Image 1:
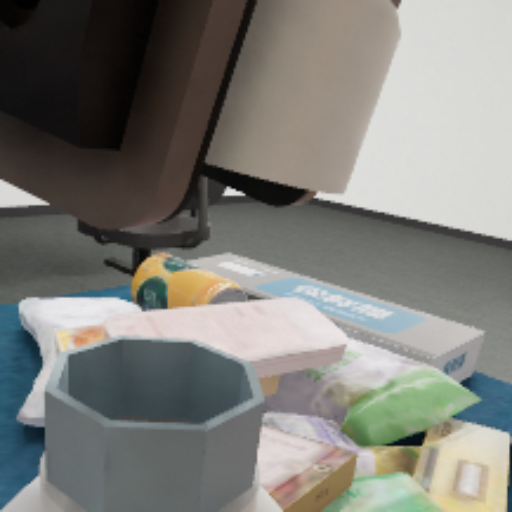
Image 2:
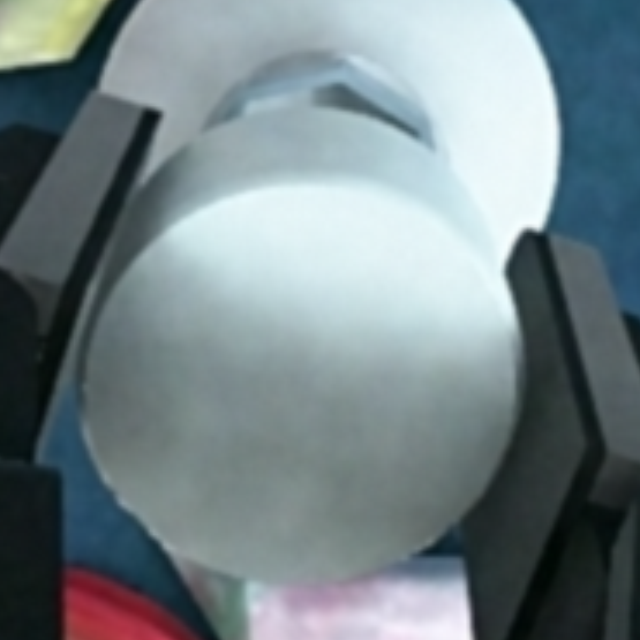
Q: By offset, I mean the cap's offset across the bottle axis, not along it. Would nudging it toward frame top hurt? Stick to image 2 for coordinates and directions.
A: No

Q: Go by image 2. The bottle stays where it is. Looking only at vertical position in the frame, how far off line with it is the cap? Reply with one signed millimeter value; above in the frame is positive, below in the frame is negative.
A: -2.8 mm

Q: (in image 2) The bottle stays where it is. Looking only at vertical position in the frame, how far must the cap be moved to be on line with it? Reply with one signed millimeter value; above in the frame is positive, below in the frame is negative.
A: +2.8 mm

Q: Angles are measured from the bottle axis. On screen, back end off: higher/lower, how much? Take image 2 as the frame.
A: Lower, 10.6°
